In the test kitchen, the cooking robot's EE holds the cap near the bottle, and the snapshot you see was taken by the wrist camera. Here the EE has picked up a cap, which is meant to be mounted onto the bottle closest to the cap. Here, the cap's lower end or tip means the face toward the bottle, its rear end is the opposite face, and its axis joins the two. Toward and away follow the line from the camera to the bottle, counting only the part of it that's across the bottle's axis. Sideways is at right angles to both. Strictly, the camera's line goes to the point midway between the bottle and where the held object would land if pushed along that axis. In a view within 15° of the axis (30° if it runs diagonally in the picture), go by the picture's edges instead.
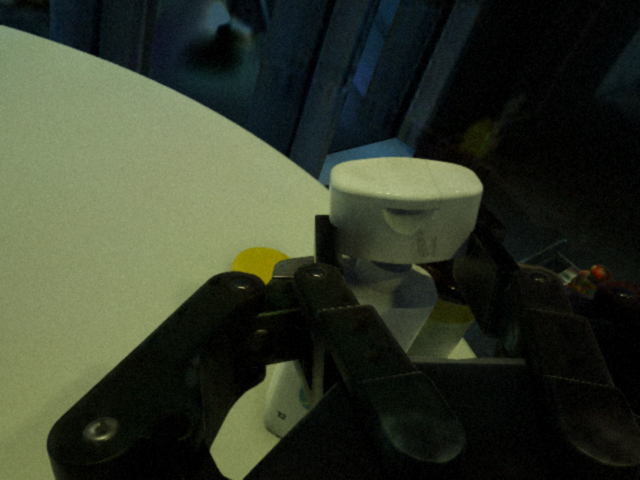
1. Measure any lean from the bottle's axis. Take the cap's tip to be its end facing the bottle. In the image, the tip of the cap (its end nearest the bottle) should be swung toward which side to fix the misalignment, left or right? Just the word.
left

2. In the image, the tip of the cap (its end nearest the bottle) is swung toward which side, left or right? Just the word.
right

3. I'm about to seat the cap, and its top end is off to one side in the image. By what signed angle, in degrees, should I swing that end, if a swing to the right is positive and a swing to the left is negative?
16°

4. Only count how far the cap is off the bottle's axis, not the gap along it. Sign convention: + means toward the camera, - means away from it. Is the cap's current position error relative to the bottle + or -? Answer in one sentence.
The error is +.

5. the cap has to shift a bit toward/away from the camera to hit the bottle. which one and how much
away, 3 mm
